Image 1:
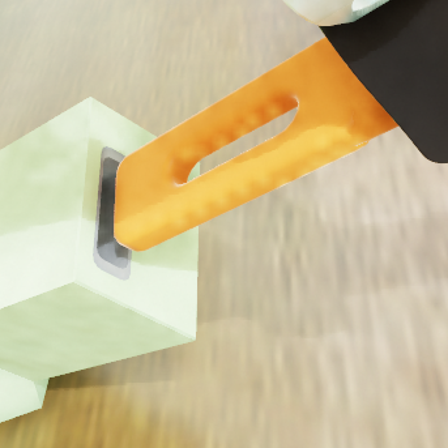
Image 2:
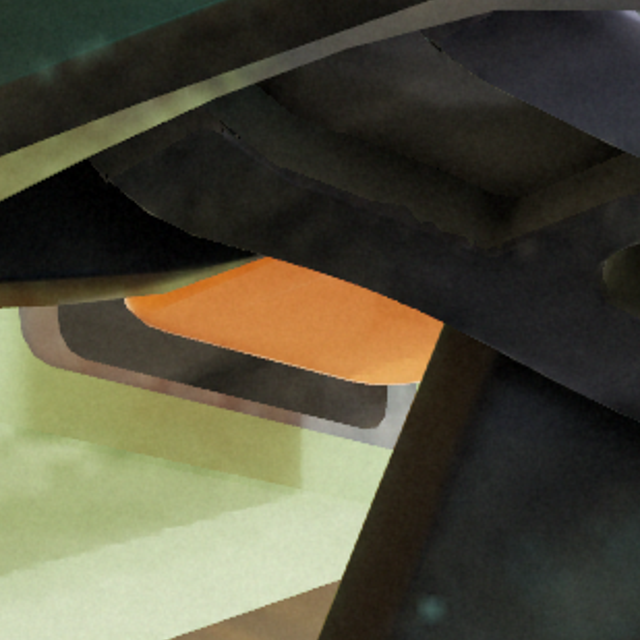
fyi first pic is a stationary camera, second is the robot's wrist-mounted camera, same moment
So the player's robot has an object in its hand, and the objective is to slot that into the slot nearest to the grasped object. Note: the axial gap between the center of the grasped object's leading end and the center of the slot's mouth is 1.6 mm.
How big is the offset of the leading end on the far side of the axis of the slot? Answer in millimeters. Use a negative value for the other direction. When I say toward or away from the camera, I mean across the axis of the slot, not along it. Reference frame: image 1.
0.2

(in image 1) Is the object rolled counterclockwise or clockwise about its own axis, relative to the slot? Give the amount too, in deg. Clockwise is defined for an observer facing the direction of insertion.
Clockwise, 1°

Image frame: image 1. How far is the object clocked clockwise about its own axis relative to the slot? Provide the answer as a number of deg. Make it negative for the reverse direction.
1
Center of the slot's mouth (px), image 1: (115, 211)
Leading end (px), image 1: (122, 209)
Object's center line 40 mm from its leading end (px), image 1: (305, 109)
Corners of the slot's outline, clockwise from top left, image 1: (104, 153), (133, 170), (127, 271), (96, 256)
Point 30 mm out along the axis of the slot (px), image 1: (248, 153)
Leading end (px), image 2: (252, 312)
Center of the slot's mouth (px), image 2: (232, 325)
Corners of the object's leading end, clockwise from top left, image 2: (111, 218), (386, 299), (383, 399), (102, 326)
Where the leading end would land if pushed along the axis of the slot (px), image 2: (231, 321)
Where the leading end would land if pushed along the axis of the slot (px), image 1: (116, 211)
